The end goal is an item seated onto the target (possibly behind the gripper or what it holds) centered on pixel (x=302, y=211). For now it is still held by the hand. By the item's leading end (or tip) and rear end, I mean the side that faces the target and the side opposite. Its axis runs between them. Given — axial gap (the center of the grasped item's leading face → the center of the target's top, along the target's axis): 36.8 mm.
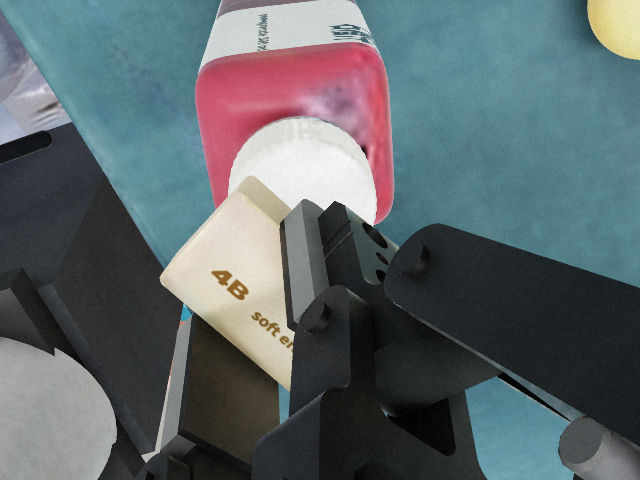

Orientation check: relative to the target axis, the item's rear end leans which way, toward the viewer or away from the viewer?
Toward
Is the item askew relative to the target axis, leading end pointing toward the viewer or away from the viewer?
Away
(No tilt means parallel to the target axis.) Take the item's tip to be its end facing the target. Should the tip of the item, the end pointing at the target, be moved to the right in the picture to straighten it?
No
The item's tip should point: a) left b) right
a
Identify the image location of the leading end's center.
[285, 281]
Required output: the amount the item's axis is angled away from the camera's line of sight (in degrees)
26.5°
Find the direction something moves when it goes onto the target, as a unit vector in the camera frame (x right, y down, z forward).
[-0.05, -0.49, 0.87]
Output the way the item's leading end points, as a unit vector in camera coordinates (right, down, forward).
[0.10, -0.37, 0.92]
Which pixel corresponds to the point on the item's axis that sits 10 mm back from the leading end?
[278, 302]
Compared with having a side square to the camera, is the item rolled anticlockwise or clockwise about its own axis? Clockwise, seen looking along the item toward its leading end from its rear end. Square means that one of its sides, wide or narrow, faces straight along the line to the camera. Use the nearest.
Clockwise
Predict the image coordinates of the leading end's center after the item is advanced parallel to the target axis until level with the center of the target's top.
[284, 205]
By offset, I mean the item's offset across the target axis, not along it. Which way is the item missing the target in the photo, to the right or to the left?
It's missing it to the left.
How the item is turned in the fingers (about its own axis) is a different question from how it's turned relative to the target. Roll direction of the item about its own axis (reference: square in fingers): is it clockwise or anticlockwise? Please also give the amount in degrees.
Clockwise, 0.9°
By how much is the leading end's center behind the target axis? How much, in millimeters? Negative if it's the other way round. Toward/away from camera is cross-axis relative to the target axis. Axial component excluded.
-1.9
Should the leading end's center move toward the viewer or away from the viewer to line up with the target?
Away
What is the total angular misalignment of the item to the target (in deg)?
11.4°
